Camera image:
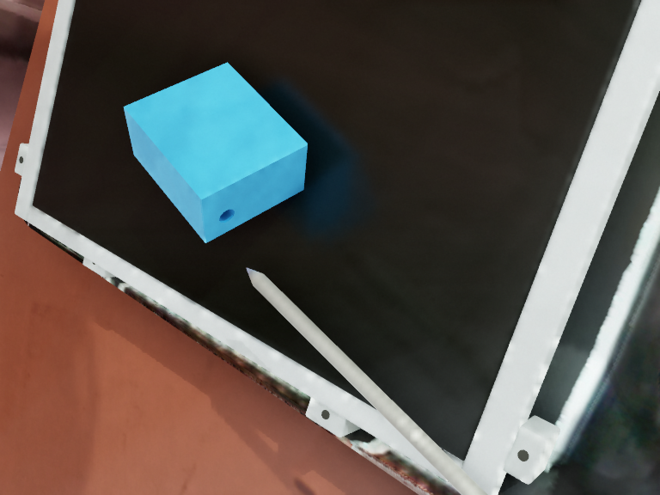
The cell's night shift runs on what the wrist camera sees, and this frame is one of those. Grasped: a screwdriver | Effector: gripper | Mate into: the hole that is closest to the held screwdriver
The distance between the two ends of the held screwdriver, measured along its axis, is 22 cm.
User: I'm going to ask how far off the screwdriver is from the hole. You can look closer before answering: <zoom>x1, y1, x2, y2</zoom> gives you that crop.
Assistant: <zoom>130, 180, 310, 360</zoom>
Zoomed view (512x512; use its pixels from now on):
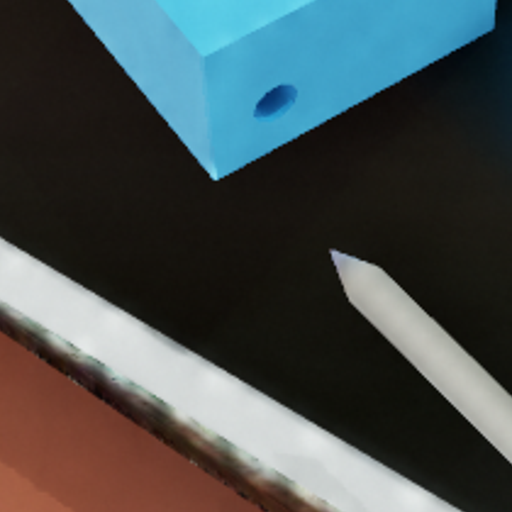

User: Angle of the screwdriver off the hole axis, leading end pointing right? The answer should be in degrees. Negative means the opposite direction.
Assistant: -4.9

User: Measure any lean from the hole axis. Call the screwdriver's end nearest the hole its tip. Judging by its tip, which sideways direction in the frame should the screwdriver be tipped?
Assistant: Right

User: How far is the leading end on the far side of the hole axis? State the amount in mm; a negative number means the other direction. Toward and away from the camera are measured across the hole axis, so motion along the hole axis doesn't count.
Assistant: -4.2

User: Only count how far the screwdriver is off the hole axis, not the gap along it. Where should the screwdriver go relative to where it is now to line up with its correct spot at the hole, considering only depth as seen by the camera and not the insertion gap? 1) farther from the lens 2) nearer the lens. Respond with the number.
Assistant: 1

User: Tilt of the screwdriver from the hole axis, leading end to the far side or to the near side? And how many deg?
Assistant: Near side, 1.5°

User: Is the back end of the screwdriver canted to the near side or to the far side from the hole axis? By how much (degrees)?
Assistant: Far side, 1.5°
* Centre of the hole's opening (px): (275, 103)
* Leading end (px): (329, 248)
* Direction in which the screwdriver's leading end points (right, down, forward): [-0.69, -0.63, 0.37]

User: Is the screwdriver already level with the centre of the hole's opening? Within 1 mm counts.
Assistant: No
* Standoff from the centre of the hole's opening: 20.4 mm
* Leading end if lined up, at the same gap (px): (381, 228)
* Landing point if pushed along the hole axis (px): (222, 120)
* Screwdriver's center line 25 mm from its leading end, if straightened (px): (471, 420)
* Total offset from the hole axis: 7.1 mm
